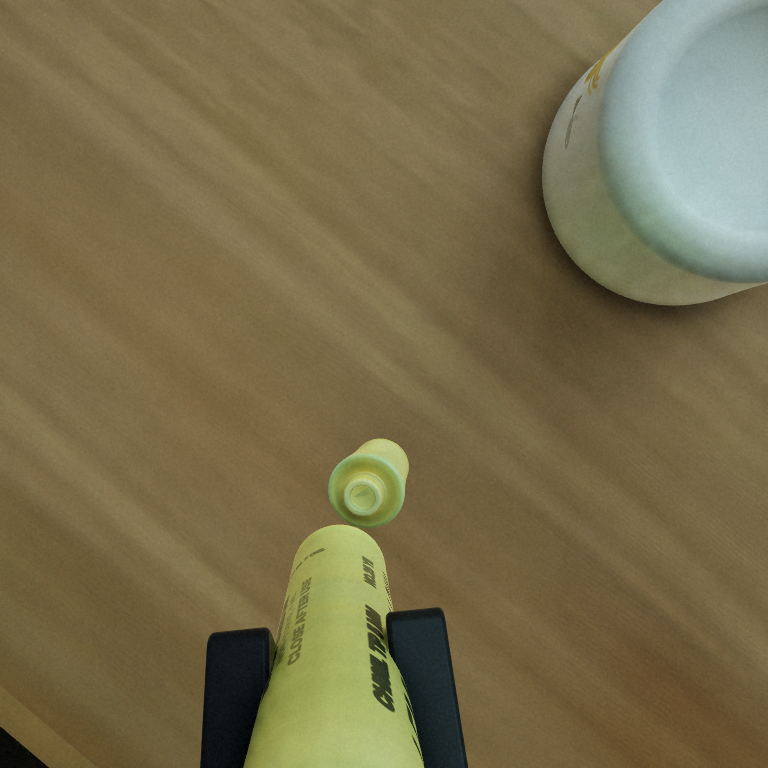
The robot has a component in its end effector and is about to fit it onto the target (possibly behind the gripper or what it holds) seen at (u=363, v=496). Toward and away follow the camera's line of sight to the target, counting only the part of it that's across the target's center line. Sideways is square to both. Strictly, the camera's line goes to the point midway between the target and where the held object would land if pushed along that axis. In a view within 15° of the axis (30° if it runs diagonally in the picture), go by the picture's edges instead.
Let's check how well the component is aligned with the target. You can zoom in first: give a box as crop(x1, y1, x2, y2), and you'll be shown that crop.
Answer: crop(180, 420, 440, 680)
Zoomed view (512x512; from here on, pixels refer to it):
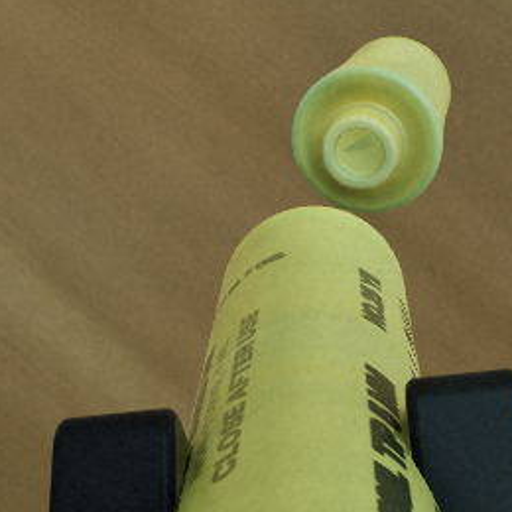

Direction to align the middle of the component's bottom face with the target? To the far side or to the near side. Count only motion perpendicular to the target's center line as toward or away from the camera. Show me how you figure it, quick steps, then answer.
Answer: Leading end at (313, 293), target at (360, 149)
Gap along the axis ≈ 28.4 mm
Pushed straight on, it lands at (361, 201)
Its miss has a component of 44.4 px to the far side
Scale that way ≈ 7.94 px/mm
Offset = 44.4 / 7.94 = 5.6 mm
Answer: Near side

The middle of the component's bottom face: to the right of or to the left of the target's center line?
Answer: Right

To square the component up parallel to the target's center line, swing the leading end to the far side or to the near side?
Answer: Near side

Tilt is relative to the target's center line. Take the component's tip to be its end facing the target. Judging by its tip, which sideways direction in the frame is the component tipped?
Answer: Left

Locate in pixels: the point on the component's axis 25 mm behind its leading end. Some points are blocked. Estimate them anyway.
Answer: (311, 368)

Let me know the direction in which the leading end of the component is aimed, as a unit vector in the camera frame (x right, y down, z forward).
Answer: [-0.05, 0.00, 1.00]

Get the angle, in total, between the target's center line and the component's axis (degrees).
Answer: 14
